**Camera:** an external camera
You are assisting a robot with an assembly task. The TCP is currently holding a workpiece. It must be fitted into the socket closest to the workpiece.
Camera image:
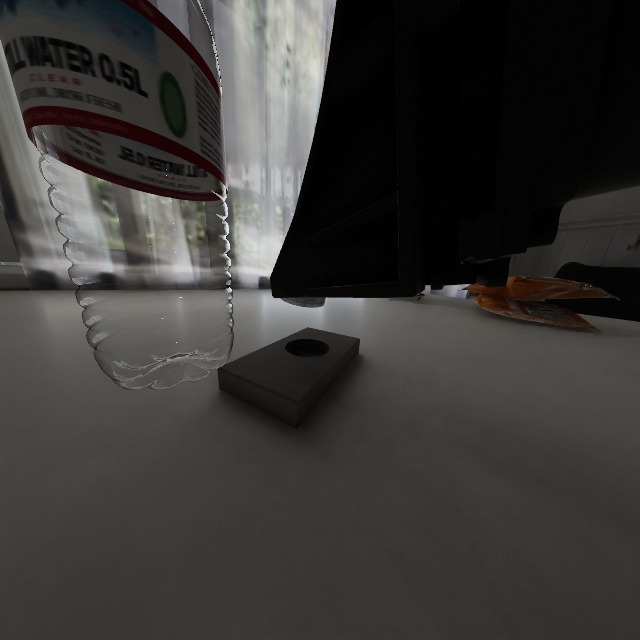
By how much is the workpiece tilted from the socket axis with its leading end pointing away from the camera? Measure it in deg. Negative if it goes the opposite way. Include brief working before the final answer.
If it were straight, the workpiece would be seen about 81° from end-on
It's seen about 73° from end-on
Its back end leans 81 - 73 = 8° toward the camera, so its leading end points away from the camera
Answer: 8
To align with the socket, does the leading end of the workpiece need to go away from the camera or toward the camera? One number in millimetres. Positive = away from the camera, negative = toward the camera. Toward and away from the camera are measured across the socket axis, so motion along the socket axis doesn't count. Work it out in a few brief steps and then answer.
Leading end at (302, 299), socket at (307, 346)
Gap along the axis ≈ 31.7 mm
Pushed straight in, it lands at (300, 346)
Its miss has a component of 0.3 px away from the camera
Scale that way ≈ 0.6 px/mm
Offset = 0.3 / 0.6 = 0.5 mm
Answer: -0.5
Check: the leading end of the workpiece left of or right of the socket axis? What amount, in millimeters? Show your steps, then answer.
Leading end at (302, 299), socket at (307, 346)
Gap along the axis ≈ 31.7 mm
Pushed straight in, it lands at (300, 346)
Its miss has a component of 6.8 px left
Scale that way ≈ 1.5 px/mm
Offset = 6.8 / 1.5 = 4.5 mm
Answer: left, 4.5 mm
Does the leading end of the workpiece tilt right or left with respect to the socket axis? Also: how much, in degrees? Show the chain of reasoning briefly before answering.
Leading end at (302, 299)
10 mm back along its center line: (304, 283)
If it were straight, that would be at (302, 283)
The difference has a component of 2.2 px right
At about 1.65 px/mm, that's 2.2 / 1.65 = 1.3 mm
Its back end leans asin(1.3 / 10) = 7° that way, so its leading end points left
Answer: left, 7°
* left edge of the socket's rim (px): (285, 346)
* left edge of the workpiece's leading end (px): (279, 295)
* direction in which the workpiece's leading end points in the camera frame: [-0.20, 0.91, 0.37]
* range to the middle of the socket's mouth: 12.6 cm
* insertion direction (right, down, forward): [-0.06, 0.96, 0.26]
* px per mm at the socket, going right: 1.5
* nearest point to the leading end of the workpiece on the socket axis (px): (309, 299)
